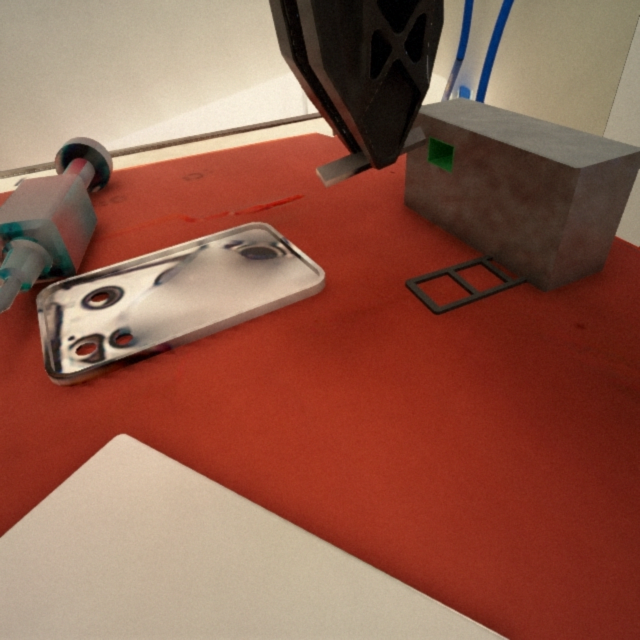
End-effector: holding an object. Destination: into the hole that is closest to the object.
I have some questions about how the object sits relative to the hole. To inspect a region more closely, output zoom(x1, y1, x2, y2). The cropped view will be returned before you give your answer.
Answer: zoom(330, 20, 510, 200)
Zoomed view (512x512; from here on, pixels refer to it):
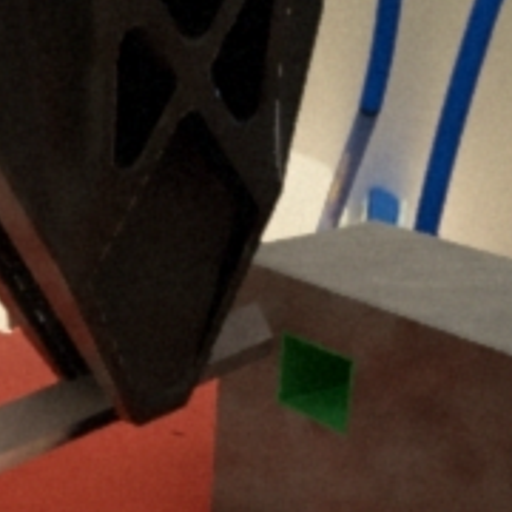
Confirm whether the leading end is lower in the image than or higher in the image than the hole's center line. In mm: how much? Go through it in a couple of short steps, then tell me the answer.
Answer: Leading end at (269, 323), hole at (314, 382)
Gap along the axis ≈ 2.5 mm
Pushed straight in, it lands at (291, 318)
Its miss has a component of 67.0 px up in the image
Scale that way ≈ 11.36 px/mm
Offset = 67.0 / 11.36 = 5.9 mm
Answer: 5.9 mm higher
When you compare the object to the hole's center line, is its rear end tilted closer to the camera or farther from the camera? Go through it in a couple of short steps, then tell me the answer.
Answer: If it were straight, the object would be seen about 55° from end-on
It's seen about 59° from end-on
Its rear end leans 59 - 55 = 4° farther from the camera, so its leading end points closer to the camera
Answer: Farther
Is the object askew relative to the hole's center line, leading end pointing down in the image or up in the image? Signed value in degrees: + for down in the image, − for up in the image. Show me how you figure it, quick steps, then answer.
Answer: Leading end at (269, 323)
20 mm back along its center line: (81, 401)
If it were straight, that would be at (79, 365)
The difference has a component of 35.0 px down in the image
At about 11.93 px/mm, that's 35.0 / 11.93 = 2.9 mm
Its rear end leans asin(2.9 / 20) = 8° that way, so its leading end points up in the image
Answer: -8
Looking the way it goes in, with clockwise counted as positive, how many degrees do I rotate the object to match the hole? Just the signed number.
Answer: -16
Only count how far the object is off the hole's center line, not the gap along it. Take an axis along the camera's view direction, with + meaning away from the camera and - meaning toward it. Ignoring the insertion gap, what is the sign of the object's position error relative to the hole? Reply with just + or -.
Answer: +
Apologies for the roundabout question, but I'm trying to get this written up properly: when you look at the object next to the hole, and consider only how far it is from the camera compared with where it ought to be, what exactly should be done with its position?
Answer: Move it closer to the camera
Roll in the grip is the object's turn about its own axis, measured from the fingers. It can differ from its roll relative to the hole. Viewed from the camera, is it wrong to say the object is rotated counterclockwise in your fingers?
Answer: Yes
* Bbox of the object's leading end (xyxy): [254, 301, 285, 345]
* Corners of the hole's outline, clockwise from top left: (284, 334), (351, 361), (343, 431), (279, 400)
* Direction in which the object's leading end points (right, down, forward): [0.88, -0.42, 0.20]
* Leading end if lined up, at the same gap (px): (291, 387)
